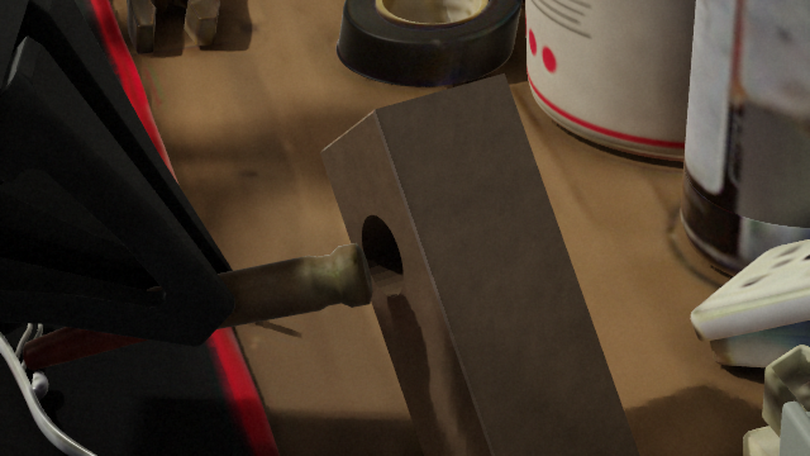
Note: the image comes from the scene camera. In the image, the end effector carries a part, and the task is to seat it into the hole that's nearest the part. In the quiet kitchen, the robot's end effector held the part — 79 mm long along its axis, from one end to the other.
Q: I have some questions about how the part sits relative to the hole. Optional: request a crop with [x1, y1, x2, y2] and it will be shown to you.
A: [210, 100, 530, 420]
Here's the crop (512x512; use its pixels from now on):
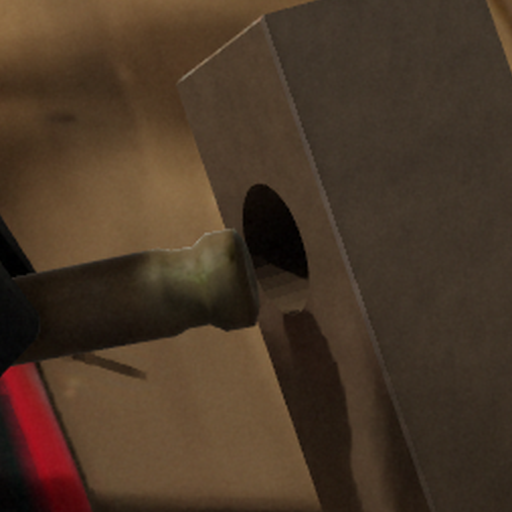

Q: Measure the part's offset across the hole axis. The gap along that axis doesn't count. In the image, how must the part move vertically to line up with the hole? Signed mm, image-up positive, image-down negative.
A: +2.5 mm

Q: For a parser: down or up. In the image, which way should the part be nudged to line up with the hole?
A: up

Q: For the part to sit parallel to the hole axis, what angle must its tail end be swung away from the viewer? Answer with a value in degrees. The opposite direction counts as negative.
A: -27

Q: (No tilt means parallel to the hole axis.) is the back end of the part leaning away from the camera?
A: yes

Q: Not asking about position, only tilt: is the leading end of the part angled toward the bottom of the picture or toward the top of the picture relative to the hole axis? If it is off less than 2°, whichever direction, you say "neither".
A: down

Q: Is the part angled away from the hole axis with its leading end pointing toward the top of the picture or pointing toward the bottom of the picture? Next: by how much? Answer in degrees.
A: 4° down

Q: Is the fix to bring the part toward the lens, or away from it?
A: Away from the lens, 3.6 mm.

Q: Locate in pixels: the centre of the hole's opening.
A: (275, 249)

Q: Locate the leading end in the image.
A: (252, 275)

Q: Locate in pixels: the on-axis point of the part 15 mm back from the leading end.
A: (146, 299)

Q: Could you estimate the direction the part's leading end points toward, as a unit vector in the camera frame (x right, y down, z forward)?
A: [0.97, -0.22, -0.07]

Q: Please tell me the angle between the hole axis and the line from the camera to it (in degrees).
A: 68

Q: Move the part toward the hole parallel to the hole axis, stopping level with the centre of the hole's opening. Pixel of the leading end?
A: (289, 263)
